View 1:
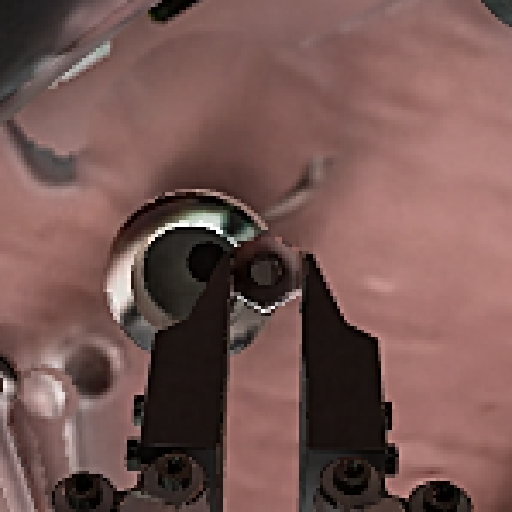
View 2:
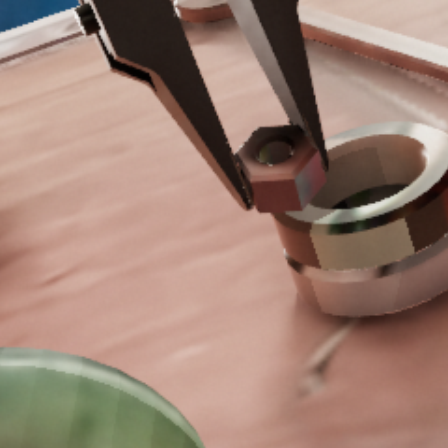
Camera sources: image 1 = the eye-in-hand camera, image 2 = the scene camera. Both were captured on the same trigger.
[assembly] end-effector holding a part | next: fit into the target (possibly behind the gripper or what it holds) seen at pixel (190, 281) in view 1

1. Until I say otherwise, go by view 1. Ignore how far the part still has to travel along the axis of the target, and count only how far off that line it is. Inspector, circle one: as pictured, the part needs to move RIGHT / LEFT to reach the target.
Left
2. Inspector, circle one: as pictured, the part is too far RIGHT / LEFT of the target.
Right
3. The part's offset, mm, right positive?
16.0 mm
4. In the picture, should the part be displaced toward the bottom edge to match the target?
Yes
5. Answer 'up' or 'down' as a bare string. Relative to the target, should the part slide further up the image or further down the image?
down
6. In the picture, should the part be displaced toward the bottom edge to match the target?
Yes
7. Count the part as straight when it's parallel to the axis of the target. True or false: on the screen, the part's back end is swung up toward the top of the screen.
True
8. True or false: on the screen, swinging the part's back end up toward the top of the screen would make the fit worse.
True
